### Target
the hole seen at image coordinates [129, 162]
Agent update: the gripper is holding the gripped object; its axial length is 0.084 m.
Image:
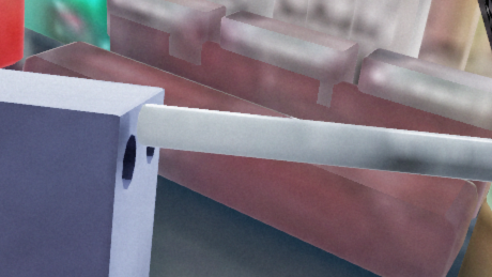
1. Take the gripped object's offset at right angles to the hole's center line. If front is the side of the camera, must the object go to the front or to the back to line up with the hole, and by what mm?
To the back, 6 mm.
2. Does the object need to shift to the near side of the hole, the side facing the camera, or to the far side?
far
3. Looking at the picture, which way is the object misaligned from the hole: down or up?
Up
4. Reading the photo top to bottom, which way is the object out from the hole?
Toward the top
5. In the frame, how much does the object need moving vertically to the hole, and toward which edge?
6 mm, toward the bottom edge
